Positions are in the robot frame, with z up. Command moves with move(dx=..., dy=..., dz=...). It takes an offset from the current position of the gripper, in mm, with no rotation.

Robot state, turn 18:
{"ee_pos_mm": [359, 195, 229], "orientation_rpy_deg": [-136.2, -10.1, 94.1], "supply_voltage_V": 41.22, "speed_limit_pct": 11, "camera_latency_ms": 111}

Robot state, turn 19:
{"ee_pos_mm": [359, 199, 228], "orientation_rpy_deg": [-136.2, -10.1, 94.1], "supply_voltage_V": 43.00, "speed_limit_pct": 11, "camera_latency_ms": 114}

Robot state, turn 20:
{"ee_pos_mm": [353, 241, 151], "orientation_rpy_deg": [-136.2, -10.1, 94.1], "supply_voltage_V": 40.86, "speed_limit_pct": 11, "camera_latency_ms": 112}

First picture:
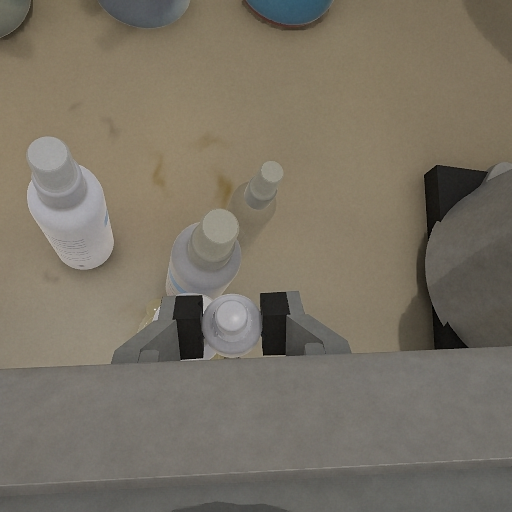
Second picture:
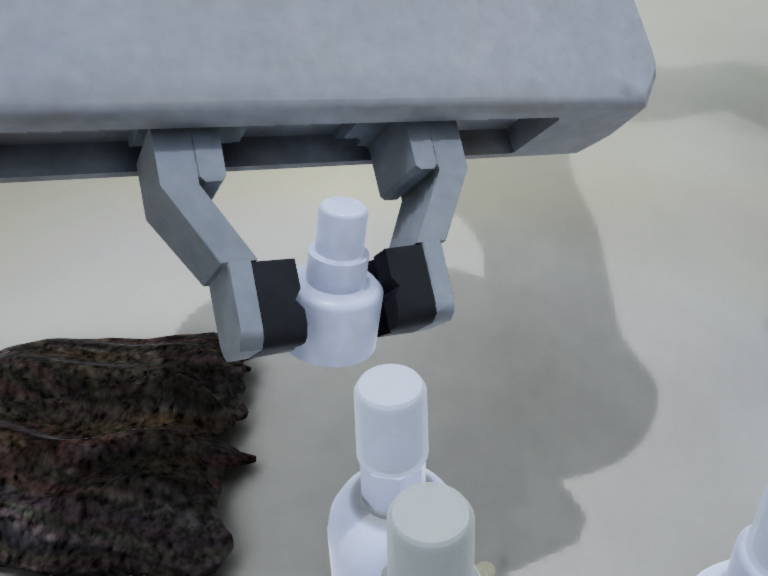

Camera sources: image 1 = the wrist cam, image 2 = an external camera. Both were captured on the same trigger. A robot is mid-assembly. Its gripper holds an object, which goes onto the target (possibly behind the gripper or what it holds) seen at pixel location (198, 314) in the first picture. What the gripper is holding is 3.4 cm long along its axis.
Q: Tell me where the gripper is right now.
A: [353, 241, 151]

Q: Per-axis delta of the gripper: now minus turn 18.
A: [-6, 46, -78]
